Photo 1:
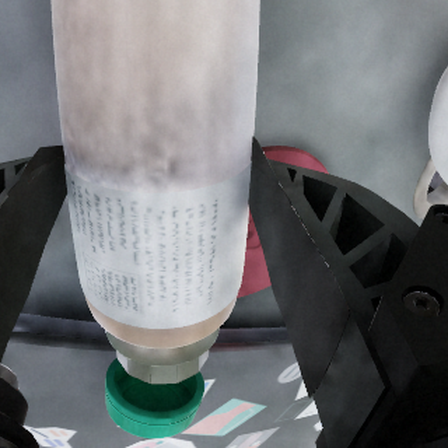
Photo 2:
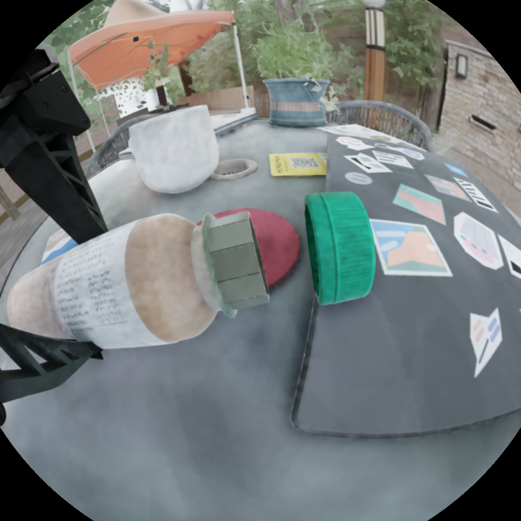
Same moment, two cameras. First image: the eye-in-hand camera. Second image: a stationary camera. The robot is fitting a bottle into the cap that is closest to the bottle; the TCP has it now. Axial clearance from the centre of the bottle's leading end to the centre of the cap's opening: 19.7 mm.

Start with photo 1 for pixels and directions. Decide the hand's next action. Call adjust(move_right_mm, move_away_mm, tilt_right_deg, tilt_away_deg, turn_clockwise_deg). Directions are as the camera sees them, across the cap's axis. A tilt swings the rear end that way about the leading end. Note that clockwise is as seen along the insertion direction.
adjust(-0.3, 0.2, 8, 5, 0)
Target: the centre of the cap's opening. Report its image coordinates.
(155, 380)
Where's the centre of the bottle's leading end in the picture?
(162, 349)
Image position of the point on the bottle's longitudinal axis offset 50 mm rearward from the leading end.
(159, 246)
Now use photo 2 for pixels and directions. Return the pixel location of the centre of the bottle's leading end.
(259, 256)
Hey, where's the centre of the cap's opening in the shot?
(312, 250)
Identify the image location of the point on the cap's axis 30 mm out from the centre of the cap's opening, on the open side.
(233, 260)
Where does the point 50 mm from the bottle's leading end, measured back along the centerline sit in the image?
(146, 283)
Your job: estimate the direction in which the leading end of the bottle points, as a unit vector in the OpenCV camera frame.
[0.97, -0.23, -0.05]
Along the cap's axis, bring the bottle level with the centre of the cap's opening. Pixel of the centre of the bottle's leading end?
(312, 249)
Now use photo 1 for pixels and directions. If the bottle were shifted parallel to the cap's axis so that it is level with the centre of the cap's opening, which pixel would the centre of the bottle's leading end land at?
(156, 380)
